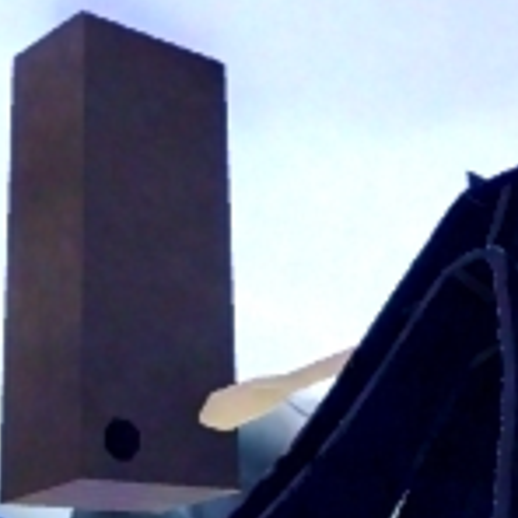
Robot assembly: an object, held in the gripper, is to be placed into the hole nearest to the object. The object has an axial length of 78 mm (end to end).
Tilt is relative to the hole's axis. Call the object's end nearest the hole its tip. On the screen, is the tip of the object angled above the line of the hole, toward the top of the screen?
No
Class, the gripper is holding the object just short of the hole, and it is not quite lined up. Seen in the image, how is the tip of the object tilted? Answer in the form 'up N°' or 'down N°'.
down 3°
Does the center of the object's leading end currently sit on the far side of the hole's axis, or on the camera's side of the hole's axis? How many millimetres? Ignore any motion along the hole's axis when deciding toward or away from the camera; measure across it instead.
2.1 mm to the far side
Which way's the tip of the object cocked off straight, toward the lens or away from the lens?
Toward
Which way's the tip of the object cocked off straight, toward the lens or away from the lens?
Toward
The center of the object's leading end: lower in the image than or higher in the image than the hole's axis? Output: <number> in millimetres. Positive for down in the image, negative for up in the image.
+0.6
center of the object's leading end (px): (204, 417)
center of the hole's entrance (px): (122, 439)
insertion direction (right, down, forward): [-0.74, 0.31, 0.60]
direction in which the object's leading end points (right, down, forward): [-0.75, 0.36, 0.56]
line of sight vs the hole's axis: 37 degrees
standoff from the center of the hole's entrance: 14.1 mm
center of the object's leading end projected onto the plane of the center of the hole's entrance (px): (136, 439)
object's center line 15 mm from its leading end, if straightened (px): (284, 392)
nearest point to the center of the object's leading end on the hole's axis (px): (189, 417)
